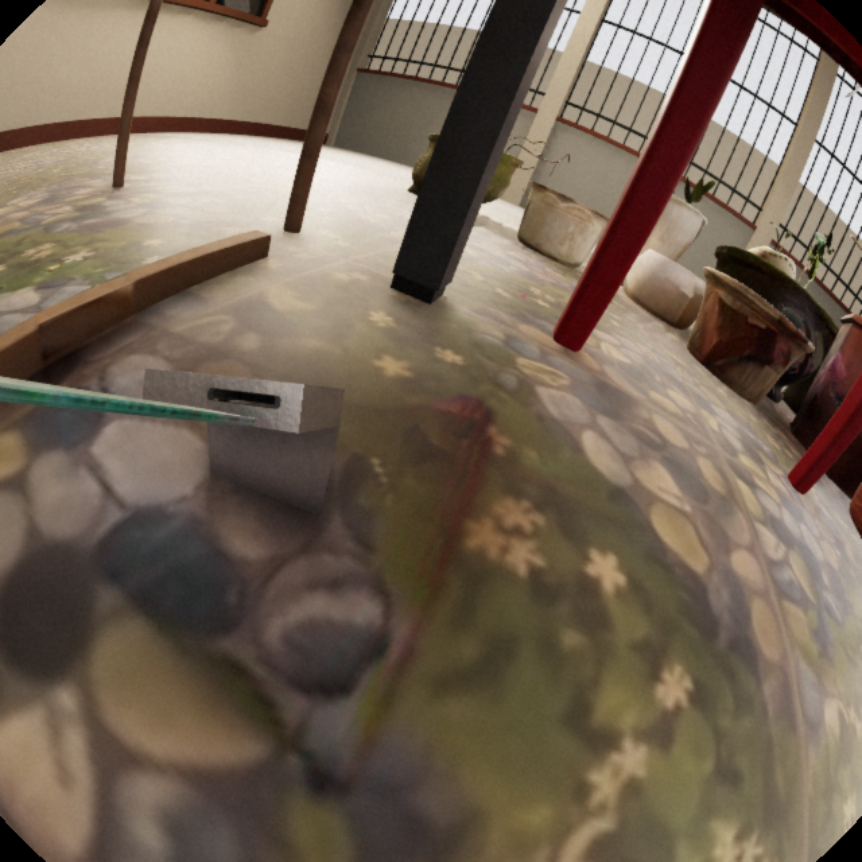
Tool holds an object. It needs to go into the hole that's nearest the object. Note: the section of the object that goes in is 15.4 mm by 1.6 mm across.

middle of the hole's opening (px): (242, 397)
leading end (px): (230, 417)
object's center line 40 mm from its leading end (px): (79, 396)
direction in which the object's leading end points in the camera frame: [0.03, 0.04, 1.00]
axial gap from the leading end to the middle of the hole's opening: 3.0 mm
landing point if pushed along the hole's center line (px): (237, 416)

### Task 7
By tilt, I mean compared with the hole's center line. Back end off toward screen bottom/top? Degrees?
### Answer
Toward screen top, 6°

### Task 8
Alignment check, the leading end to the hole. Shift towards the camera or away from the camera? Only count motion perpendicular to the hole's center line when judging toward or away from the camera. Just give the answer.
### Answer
towards

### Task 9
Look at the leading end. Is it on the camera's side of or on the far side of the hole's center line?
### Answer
far side

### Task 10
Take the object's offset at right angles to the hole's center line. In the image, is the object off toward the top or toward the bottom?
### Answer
Bottom

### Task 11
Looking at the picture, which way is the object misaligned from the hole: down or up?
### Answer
Down

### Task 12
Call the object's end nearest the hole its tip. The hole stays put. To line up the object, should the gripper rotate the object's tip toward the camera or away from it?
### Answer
Rotate the tip 2° toward the camera.

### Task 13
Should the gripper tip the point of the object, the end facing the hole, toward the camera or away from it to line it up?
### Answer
Toward the camera

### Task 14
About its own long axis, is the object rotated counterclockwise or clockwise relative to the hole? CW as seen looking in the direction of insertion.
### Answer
clockwise

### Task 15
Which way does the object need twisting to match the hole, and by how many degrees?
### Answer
Counterclockwise, 2°
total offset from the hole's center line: 4.2 mm
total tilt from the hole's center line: 6°
